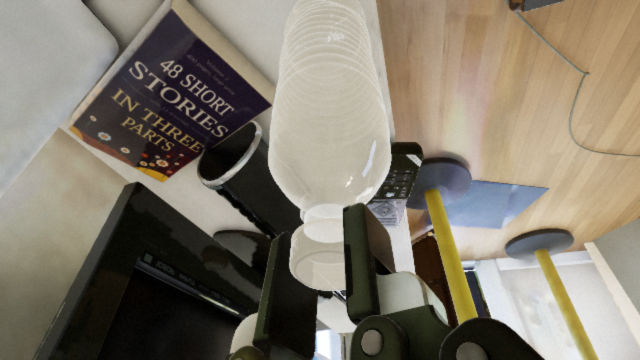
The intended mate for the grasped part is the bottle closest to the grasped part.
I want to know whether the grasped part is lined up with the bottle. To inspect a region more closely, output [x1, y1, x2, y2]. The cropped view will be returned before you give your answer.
[250, 110, 430, 290]
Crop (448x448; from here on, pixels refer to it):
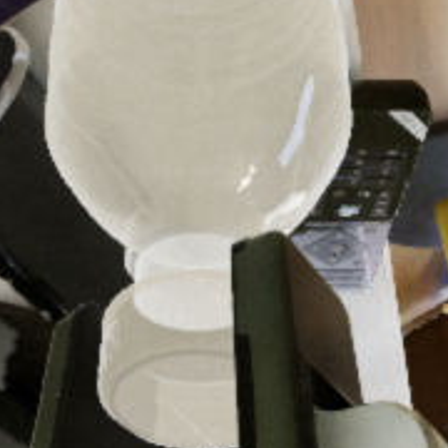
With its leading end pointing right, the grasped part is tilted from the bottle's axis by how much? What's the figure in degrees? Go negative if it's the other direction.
1
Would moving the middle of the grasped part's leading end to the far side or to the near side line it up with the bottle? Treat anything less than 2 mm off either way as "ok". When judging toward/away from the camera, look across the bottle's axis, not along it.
Far side
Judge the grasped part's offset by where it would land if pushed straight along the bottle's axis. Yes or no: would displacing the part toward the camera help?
No
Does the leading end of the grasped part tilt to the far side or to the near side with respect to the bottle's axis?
Far side
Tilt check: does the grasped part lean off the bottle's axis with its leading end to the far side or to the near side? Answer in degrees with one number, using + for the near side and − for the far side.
-9
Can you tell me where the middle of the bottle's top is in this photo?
[197, 301]
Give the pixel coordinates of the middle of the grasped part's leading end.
[199, 332]
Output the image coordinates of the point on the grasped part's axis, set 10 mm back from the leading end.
[198, 394]
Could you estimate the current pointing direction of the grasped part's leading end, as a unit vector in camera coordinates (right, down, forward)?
[0.04, -0.66, 0.75]
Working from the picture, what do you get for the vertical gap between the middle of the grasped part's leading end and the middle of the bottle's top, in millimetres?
13
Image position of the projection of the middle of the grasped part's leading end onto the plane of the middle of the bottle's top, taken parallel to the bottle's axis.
[198, 255]
